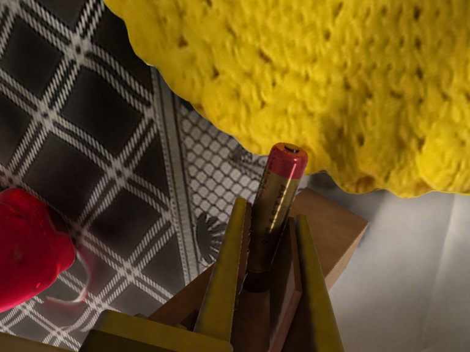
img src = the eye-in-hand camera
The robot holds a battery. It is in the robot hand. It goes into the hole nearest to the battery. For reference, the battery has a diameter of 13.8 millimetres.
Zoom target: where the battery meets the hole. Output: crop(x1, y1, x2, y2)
crop(160, 150, 340, 330)
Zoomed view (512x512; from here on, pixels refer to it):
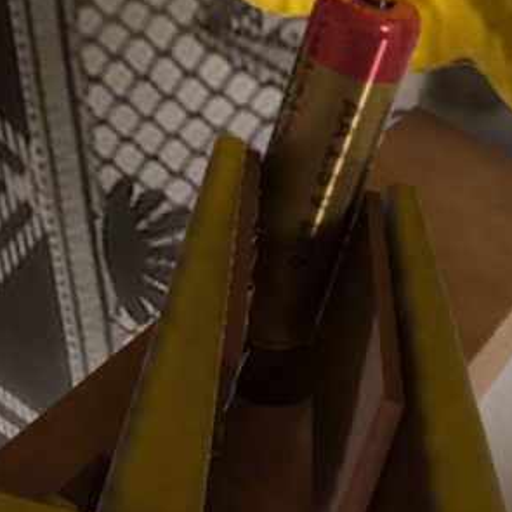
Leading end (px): (263, 320)
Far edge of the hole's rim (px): (275, 321)
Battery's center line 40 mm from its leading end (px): (351, 63)
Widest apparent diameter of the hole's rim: 121 px
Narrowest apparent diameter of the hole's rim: 84 px
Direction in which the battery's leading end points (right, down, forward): [-0.26, 0.88, 0.40]
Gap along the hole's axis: 4.4 mm
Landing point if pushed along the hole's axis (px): (255, 342)
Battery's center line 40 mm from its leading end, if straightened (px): (346, 85)
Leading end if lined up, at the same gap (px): (270, 337)
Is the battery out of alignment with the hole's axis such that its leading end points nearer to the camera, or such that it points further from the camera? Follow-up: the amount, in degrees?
Nearer, 9°
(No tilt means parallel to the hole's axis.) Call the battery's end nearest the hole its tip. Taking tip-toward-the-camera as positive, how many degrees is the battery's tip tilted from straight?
9 degrees
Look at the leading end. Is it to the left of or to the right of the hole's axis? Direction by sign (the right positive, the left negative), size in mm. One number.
-1.7
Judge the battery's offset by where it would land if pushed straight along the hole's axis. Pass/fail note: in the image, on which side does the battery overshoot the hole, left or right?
Left
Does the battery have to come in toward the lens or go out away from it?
in
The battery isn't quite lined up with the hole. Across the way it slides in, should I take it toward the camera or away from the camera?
toward
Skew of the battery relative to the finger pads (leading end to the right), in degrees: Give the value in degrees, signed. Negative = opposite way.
0
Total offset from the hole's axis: 3.2 mm
